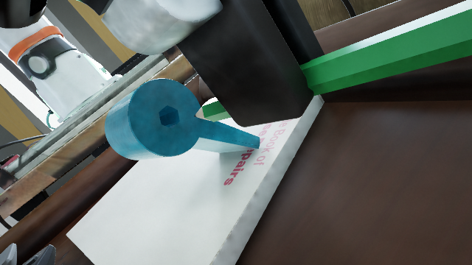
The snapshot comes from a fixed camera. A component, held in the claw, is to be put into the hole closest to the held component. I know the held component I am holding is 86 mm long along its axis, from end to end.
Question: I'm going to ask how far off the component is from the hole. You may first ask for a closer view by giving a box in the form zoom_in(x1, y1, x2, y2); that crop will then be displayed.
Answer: zoom_in(120, 40, 240, 160)
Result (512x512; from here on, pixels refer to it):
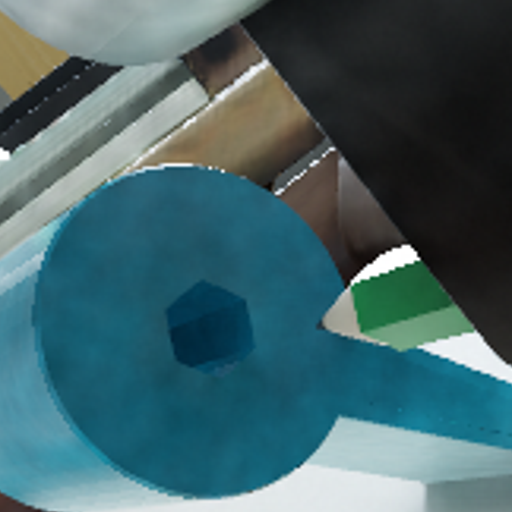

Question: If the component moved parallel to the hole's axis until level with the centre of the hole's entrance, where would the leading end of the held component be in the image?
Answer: (279, 339)

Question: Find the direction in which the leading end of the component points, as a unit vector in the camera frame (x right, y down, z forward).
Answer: [-0.63, 0.12, 0.77]

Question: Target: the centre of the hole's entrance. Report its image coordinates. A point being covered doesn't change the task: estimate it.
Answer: (211, 329)

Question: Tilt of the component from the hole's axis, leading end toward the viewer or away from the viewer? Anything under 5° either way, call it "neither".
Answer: neither

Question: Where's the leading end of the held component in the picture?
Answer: (317, 326)

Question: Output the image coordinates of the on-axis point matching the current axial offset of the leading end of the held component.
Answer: (248, 315)

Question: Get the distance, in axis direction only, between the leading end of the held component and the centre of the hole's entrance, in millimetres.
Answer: 7.1 mm

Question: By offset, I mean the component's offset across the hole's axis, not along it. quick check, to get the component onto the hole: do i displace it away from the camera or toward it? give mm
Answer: toward the camera, 6.0 mm

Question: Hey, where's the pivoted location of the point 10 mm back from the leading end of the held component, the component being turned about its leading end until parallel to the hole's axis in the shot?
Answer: (380, 305)
